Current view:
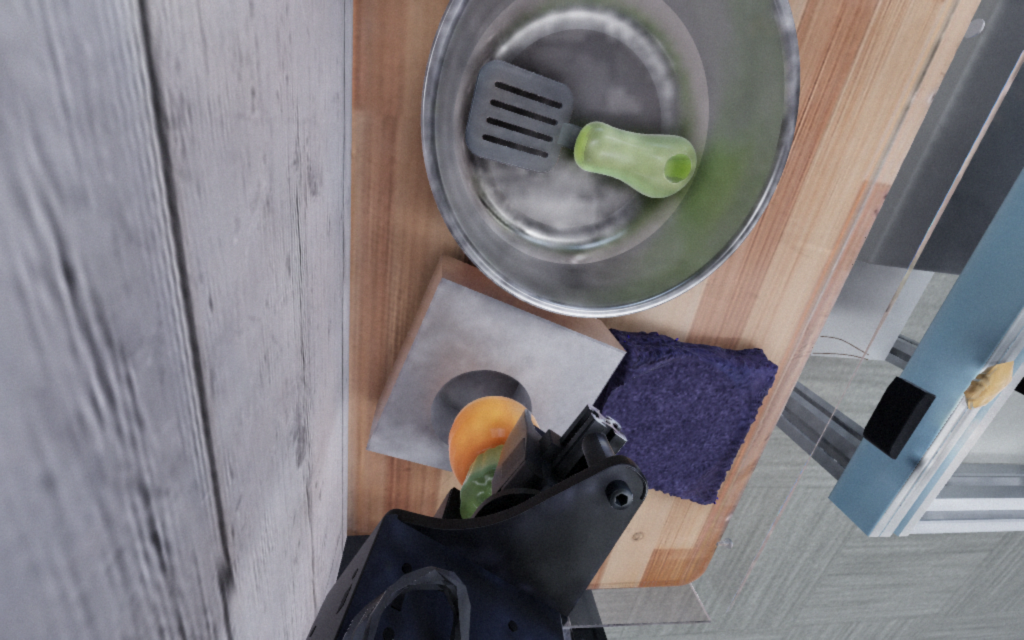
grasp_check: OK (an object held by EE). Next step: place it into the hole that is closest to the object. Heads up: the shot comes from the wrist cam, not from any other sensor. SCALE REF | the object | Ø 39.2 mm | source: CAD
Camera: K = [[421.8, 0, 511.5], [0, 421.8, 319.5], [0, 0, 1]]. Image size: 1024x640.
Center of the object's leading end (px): [493, 432]
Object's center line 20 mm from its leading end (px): [498, 459]
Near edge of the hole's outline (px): [475, 370]
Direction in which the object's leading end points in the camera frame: [-0.14, -0.29, 0.95]
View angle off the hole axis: 37°
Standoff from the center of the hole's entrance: 1.9 mm
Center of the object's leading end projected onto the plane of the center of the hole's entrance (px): [492, 429]
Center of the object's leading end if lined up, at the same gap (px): [482, 416]
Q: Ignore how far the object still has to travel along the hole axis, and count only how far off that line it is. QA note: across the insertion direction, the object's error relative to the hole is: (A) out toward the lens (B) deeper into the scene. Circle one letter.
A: B
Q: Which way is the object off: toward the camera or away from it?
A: Away from the camera, 9.3 mm.
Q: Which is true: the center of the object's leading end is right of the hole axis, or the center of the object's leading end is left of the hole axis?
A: Right
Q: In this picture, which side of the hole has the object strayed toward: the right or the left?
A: It has strayed toward the right.
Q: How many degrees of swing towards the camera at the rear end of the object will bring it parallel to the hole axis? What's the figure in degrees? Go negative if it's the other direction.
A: -8
